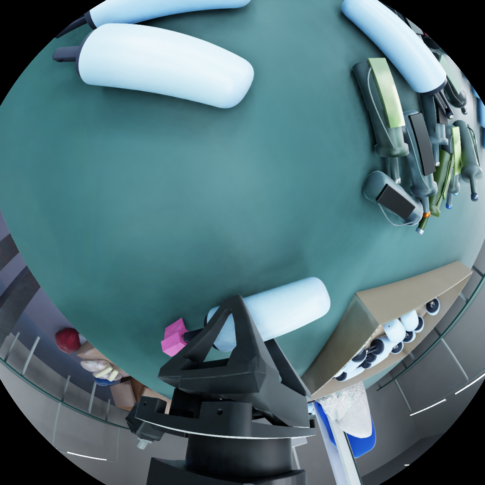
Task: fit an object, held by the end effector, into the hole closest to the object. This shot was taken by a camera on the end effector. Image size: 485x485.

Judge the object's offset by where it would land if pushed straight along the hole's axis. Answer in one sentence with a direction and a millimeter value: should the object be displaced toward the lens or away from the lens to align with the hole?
It should be displaced 5.4 mm away from the lens.

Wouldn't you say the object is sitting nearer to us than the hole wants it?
Yes

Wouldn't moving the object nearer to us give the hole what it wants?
No

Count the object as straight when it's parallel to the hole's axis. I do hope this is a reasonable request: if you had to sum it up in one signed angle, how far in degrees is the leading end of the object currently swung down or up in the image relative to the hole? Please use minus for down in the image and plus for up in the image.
+12°

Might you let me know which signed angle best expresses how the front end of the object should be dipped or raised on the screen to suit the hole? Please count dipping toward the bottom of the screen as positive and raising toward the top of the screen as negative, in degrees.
+12°

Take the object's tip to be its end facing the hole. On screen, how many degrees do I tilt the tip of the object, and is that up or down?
12°, down

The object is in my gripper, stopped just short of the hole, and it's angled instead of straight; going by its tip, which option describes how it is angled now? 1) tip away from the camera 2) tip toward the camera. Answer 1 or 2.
2
